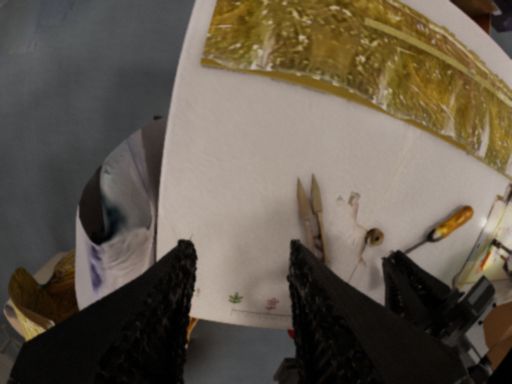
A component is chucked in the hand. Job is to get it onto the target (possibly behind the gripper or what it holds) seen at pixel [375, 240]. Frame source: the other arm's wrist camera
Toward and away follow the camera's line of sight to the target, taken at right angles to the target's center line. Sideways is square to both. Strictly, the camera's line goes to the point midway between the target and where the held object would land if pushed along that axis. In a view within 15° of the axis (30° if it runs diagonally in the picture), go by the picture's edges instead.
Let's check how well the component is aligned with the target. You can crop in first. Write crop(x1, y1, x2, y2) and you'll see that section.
crop(320, 180, 420, 280)
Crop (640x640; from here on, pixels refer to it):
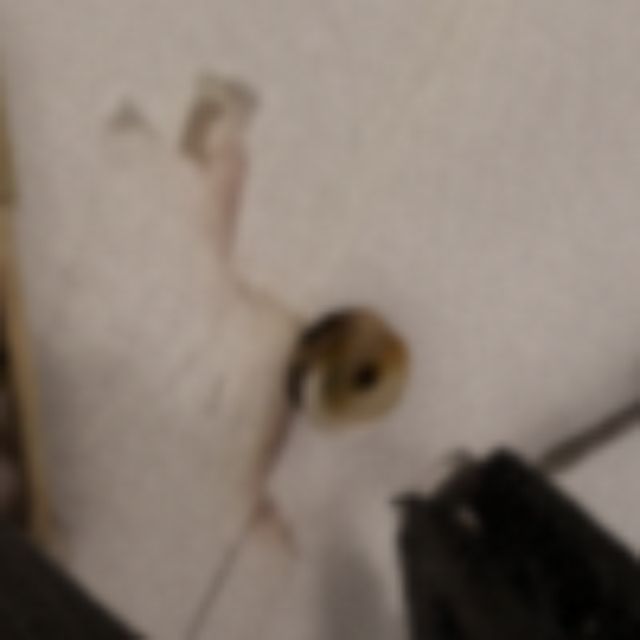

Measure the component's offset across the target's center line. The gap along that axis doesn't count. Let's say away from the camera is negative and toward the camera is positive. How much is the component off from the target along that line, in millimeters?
-9.0 mm

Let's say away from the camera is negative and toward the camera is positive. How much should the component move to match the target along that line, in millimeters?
+9.0 mm

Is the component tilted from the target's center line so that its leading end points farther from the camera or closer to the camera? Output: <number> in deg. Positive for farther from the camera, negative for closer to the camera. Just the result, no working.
-19

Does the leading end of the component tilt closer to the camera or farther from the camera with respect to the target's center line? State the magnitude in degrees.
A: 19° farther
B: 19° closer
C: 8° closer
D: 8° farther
B

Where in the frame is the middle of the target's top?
[358, 384]

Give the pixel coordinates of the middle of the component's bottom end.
[436, 485]

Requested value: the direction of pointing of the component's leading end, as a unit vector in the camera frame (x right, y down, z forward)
[-0.33, -0.47, 0.82]

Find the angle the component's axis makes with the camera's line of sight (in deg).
68°

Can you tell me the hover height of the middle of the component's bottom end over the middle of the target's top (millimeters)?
25.0 mm

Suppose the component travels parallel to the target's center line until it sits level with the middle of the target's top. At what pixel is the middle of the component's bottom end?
[375, 413]
